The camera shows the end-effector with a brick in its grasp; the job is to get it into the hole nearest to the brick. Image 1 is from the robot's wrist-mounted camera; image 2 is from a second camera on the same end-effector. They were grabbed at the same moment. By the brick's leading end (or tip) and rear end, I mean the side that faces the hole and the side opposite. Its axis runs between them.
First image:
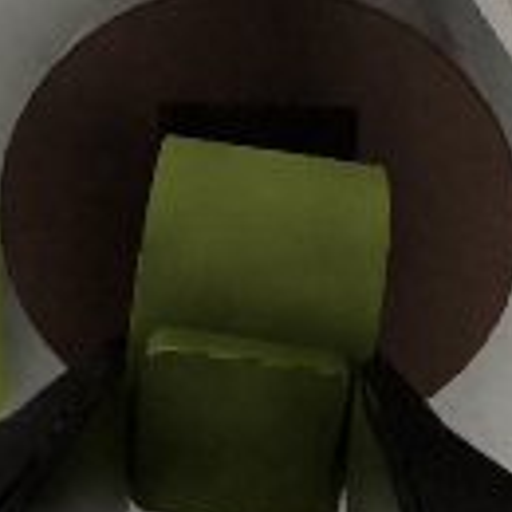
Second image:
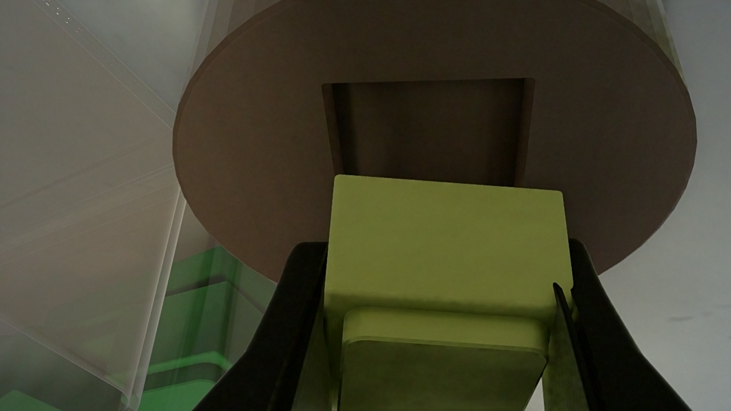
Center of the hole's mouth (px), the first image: (256, 237)
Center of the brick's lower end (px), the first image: (251, 294)
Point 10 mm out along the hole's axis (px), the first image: (253, 269)
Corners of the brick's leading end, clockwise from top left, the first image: (165, 133), (385, 166), (329, 440), (131, 410)
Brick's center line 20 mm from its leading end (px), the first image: (245, 375)
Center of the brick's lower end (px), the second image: (428, 275)
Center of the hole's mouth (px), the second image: (429, 184)
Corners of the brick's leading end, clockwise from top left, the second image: (335, 172), (563, 189), (499, 351), (326, 339)
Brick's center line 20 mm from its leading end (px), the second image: (428, 389)
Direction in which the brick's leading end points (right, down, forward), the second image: [0.05, -0.79, 0.61]
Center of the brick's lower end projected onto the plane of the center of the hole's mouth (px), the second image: (427, 187)
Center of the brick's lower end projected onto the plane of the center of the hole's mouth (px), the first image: (257, 234)
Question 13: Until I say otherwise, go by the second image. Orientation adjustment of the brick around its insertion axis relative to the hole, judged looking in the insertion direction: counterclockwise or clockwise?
counterclockwise
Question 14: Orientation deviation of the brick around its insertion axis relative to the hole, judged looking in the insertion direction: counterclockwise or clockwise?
clockwise
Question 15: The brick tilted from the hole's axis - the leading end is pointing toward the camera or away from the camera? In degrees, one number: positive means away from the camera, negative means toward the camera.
-1
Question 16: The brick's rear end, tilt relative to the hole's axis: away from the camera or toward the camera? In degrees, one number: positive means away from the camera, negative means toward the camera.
1
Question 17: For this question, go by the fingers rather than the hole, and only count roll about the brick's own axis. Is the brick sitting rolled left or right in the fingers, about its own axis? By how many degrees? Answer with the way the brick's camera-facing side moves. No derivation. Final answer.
Right, 8 deg
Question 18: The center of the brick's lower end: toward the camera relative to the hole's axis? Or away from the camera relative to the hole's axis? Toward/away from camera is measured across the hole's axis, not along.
Away
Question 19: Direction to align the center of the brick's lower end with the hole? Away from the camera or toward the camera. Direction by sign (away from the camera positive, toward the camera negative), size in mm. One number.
-1
